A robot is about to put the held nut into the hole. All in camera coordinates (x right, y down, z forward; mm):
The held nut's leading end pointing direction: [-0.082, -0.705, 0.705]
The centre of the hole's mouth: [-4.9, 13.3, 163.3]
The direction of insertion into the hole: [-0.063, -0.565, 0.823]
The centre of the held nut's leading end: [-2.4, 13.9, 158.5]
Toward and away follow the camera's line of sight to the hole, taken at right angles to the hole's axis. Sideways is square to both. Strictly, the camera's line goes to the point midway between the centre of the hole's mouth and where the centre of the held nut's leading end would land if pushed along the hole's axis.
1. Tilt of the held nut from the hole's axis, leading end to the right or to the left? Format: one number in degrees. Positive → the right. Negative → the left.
-1
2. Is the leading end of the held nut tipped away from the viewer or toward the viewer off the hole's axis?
toward
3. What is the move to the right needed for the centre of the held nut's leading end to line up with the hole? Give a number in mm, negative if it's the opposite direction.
-2
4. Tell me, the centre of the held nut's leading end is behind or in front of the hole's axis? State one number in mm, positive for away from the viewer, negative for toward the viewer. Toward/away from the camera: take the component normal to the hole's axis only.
-2
